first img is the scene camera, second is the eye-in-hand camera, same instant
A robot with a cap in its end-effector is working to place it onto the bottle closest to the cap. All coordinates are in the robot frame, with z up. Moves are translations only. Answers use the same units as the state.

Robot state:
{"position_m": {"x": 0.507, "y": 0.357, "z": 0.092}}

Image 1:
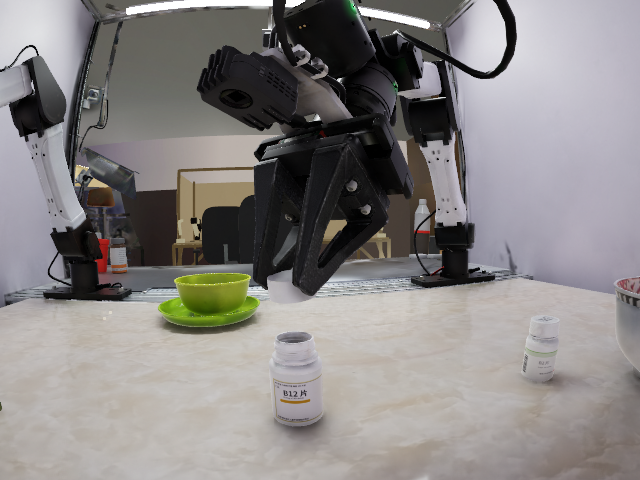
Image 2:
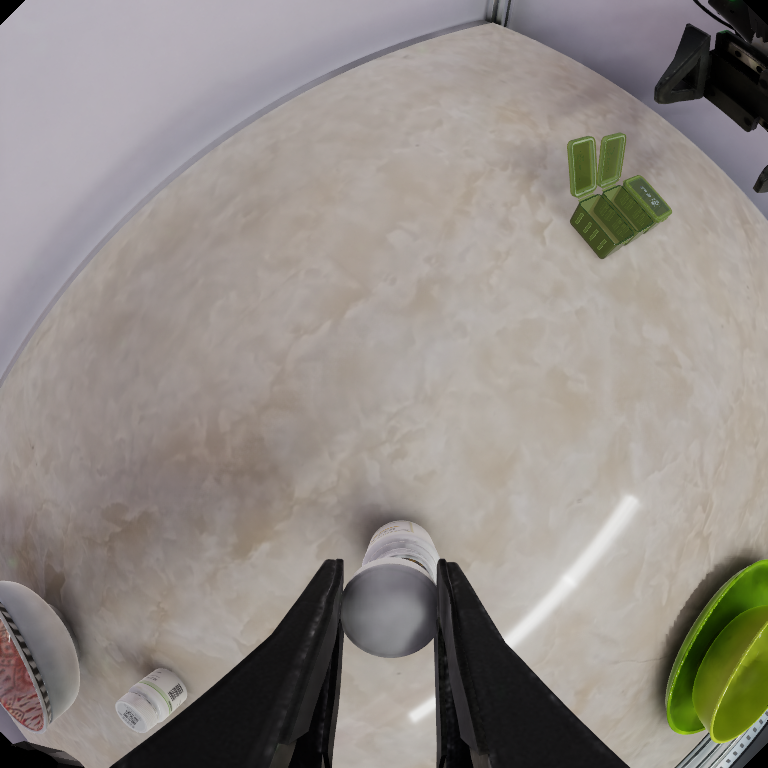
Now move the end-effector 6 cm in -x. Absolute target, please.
{"x": 0.447, "y": 0.357, "z": 0.092}
